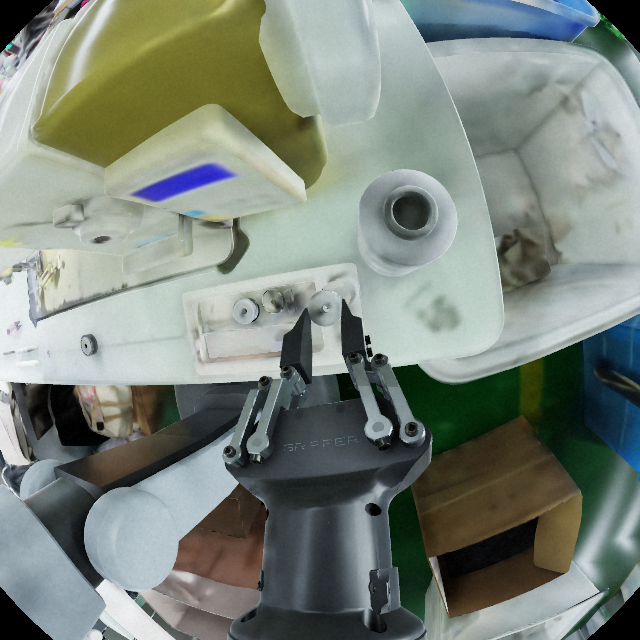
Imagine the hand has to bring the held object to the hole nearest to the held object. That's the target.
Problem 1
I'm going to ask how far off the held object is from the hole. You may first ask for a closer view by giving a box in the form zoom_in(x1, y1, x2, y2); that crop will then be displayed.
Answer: zoom_in(280, 250, 380, 350)
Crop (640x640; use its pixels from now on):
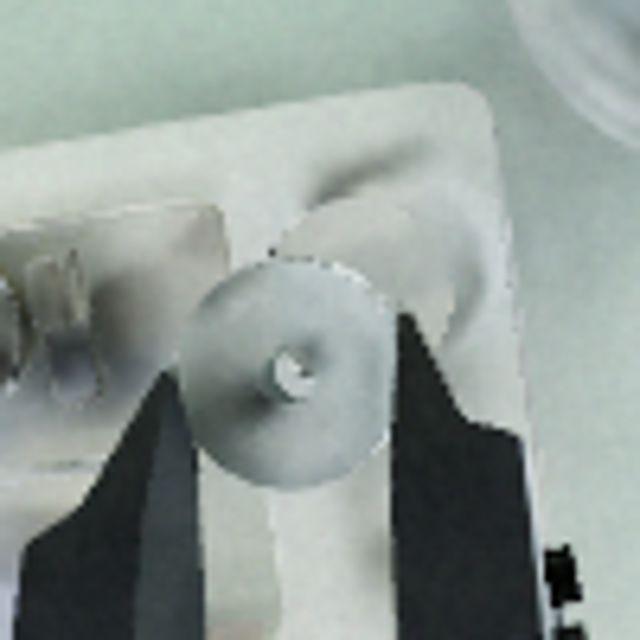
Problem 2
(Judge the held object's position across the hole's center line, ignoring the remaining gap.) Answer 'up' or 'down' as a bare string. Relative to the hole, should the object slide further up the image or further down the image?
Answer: up
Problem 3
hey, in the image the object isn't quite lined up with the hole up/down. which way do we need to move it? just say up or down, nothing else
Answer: up
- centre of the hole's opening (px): (354, 296)
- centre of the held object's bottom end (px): (302, 369)
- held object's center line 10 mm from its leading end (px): (288, 375)
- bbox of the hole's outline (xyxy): [257, 198, 452, 393]
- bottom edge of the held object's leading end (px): (301, 479)
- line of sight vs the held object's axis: 10 degrees
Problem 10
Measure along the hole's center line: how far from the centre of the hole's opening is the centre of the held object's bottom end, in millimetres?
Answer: Unclear from nearly end-on: probably 44 to 71 mm. A look from the side would help.
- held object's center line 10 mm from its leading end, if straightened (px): (290, 377)
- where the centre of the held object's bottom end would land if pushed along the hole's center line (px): (346, 341)
